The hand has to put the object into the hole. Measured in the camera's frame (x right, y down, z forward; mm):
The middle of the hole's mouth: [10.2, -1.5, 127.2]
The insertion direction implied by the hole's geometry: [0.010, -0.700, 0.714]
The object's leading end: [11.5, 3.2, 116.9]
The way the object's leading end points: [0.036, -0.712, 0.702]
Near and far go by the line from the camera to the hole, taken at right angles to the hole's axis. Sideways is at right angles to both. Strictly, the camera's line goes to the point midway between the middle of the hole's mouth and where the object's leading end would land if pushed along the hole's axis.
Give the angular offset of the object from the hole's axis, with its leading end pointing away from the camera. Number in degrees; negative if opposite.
-0.8

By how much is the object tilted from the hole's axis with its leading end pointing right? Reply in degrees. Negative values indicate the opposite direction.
+1.6

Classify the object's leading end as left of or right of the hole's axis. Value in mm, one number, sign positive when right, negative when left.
+2

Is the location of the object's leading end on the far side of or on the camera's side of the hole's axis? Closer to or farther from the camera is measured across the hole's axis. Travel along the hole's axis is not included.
camera's side
